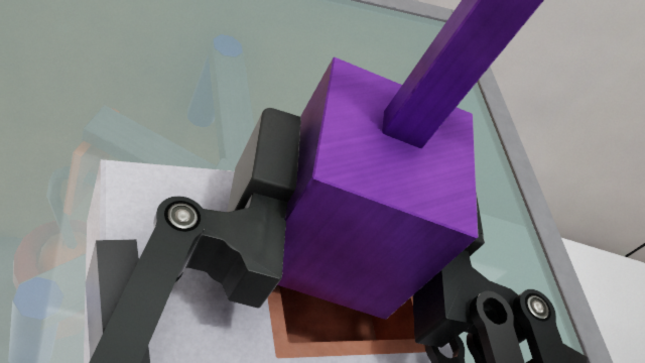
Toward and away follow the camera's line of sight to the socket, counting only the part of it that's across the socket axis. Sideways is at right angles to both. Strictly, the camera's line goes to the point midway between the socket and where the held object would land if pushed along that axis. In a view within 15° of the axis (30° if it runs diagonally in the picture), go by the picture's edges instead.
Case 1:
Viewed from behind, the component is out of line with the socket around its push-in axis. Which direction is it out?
Clockwise
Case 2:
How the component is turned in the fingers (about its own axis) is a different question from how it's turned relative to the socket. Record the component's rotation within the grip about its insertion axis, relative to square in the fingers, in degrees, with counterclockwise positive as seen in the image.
-5°
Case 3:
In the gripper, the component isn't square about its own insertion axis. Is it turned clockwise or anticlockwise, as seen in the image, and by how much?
clockwise, 5°
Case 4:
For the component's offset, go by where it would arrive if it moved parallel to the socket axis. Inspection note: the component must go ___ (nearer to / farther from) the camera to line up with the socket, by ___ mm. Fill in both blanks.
Nearer to, 1.9 mm
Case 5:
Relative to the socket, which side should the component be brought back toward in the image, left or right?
Right
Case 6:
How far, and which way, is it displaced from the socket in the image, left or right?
7.4 mm left
